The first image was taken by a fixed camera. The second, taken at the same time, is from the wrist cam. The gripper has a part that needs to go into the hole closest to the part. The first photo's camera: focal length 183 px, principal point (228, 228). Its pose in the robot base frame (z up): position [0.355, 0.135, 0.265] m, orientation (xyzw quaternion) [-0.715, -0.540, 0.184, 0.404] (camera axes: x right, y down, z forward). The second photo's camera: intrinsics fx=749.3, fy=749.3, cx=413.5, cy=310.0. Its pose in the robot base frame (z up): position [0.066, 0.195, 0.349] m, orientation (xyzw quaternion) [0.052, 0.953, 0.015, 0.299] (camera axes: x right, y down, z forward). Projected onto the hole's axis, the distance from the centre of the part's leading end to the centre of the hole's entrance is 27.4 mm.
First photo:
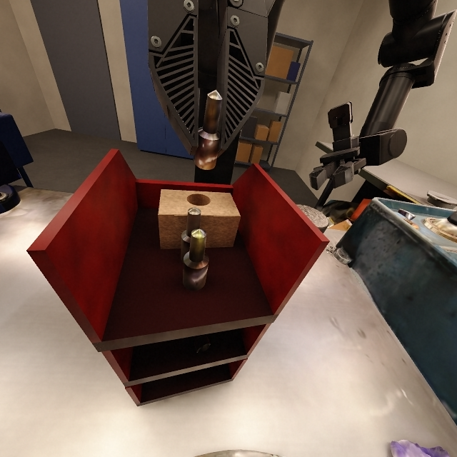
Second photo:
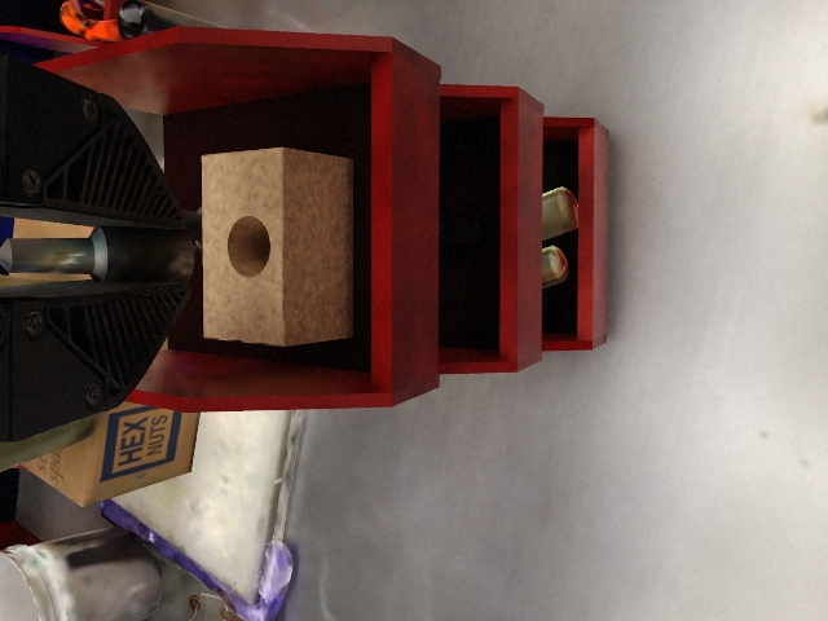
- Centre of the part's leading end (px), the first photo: (205, 163)
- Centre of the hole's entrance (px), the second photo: (248, 246)

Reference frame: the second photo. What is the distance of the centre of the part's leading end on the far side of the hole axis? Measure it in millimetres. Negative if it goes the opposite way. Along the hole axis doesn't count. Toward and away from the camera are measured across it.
-4

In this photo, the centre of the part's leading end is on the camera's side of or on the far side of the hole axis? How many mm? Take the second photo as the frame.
Camera's side, 4 mm
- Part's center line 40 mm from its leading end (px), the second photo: (16, 255)
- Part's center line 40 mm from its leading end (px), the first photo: (214, 99)

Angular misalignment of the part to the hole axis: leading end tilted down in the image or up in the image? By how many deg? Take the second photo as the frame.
0 degrees

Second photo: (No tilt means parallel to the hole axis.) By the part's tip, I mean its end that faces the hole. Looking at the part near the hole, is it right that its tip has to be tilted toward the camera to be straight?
No

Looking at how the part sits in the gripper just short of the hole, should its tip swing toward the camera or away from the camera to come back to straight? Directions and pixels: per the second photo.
Its tip should swing 16° away from the camera.

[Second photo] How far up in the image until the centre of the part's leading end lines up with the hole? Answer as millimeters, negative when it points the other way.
3

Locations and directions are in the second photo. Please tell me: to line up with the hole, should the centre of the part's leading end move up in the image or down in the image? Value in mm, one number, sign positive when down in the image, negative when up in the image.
-3
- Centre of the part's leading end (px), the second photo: (182, 256)
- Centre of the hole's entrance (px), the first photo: (198, 199)
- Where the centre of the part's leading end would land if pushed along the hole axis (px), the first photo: (201, 196)
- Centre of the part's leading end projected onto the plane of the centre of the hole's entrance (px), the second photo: (258, 256)
